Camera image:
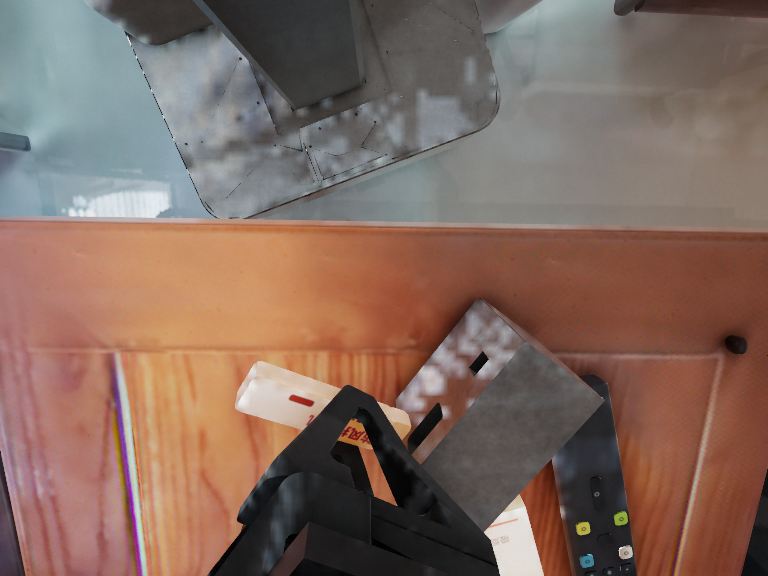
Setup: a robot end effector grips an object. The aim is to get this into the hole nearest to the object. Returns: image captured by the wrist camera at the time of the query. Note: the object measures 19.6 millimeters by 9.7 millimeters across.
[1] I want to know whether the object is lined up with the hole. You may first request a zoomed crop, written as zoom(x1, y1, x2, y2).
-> zoom(270, 280, 500, 510)
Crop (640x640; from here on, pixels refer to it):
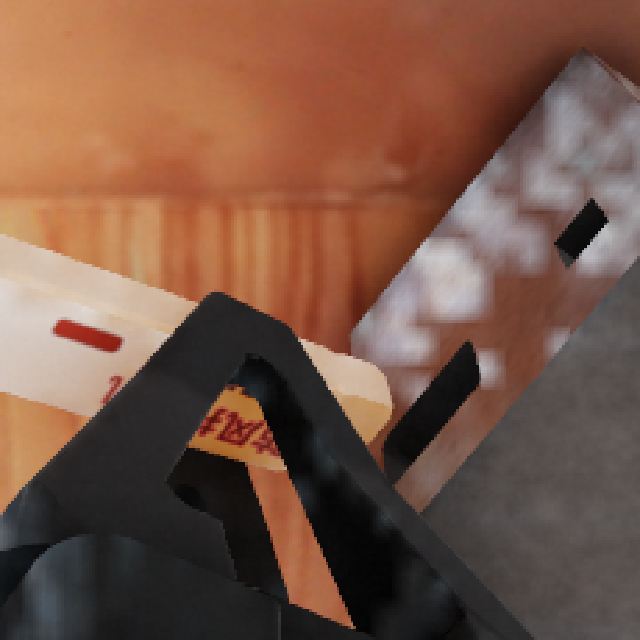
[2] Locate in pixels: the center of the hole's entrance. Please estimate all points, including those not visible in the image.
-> (429, 412)
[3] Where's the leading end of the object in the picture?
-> (361, 428)
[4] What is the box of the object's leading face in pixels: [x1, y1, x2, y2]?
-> [327, 373, 398, 481]
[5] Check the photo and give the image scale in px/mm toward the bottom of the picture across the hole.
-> 6.5
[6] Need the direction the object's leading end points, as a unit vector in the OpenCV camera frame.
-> [0.83, 0.40, 0.39]
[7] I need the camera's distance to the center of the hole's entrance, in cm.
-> 19.2 cm
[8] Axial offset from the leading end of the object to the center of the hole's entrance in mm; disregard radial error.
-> 5.6 mm
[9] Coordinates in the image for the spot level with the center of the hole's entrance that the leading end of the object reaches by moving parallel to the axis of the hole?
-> (388, 446)
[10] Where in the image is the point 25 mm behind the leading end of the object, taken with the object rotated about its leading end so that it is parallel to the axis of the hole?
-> (235, 344)
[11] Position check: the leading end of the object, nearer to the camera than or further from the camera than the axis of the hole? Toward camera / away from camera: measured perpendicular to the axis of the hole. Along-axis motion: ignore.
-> further
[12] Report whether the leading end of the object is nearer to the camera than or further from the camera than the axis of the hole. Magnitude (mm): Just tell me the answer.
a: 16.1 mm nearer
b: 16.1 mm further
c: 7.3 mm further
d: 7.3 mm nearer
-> c
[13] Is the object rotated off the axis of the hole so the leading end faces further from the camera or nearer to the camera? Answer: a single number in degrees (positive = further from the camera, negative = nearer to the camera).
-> 13
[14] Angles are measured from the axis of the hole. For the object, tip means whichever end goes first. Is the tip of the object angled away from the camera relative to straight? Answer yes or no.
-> yes
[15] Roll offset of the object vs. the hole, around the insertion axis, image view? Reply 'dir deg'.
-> cw 9
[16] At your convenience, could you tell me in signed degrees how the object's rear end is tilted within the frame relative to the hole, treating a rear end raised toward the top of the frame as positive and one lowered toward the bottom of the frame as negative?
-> -13°
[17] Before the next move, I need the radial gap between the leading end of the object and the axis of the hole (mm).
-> 10.8
